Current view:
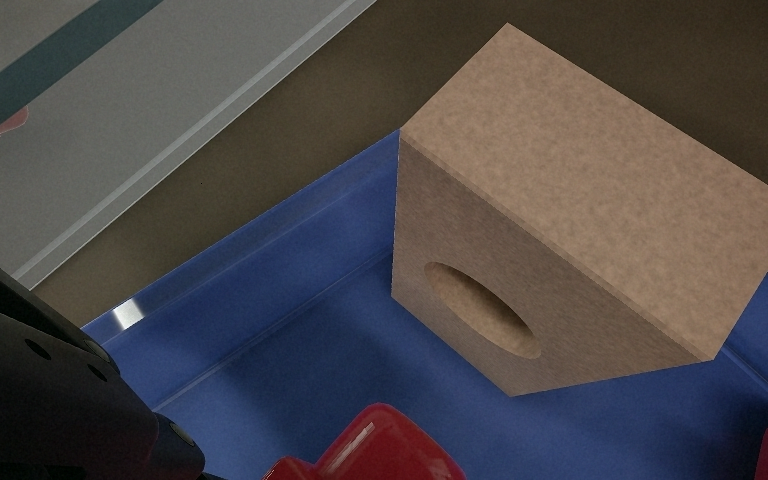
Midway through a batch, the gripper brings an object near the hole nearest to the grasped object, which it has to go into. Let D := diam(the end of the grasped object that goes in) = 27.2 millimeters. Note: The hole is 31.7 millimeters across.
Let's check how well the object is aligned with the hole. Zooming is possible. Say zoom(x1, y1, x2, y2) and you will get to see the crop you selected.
zoom(360, 130, 710, 480)
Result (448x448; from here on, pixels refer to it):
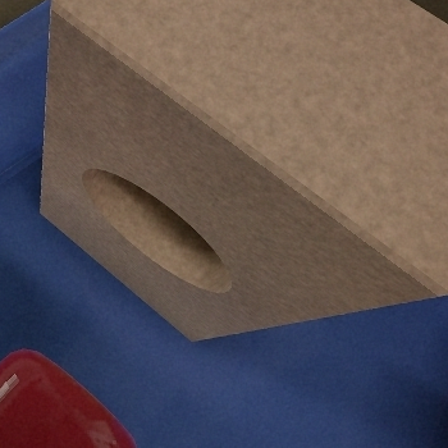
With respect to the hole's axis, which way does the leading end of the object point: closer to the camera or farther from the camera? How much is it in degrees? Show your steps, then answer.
If it were straight, the object would be seen about 88° from end-on
It's seen about 87° from end-on
Its back end leans 88 - 87 = 1° closer to the camera, so its leading end points farther from the camera
=> 1° farther
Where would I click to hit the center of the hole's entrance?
(151, 231)
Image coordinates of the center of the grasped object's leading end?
(84, 392)
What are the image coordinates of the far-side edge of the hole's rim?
(140, 250)
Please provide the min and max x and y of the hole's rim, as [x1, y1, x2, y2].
[81, 168, 231, 292]
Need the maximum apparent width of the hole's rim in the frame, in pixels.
187
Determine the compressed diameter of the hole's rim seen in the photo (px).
52
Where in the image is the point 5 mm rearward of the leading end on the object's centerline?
(65, 418)
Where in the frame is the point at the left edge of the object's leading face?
(29, 341)
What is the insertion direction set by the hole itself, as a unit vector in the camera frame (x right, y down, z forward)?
[0.66, -0.71, 0.27]
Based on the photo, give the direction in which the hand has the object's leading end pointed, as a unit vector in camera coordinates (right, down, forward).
[0.65, -0.70, 0.29]
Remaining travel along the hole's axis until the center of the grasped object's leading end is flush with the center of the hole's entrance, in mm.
28.1 mm
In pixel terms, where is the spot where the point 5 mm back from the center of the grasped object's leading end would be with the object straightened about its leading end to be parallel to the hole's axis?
(64, 417)
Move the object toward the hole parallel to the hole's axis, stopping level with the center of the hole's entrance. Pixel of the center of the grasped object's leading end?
(188, 259)
